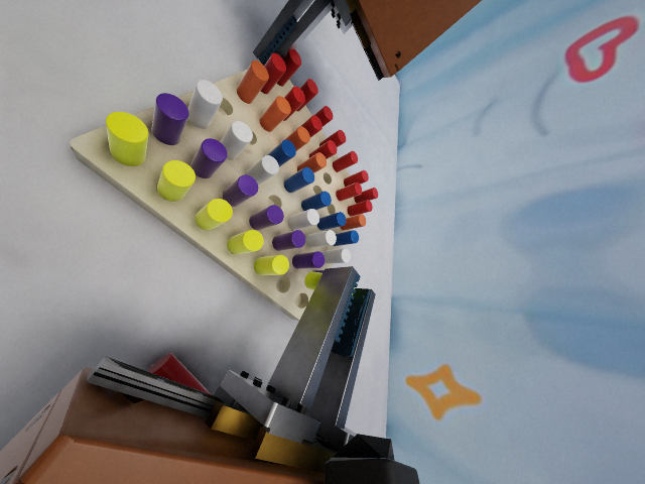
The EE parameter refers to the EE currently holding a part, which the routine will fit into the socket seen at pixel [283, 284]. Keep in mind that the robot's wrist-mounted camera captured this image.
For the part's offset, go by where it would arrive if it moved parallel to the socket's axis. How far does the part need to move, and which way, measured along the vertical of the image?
4.4 mm toward the bottom

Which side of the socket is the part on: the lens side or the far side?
the far side

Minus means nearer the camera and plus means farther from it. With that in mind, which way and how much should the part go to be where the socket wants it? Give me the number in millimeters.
-8.3 mm
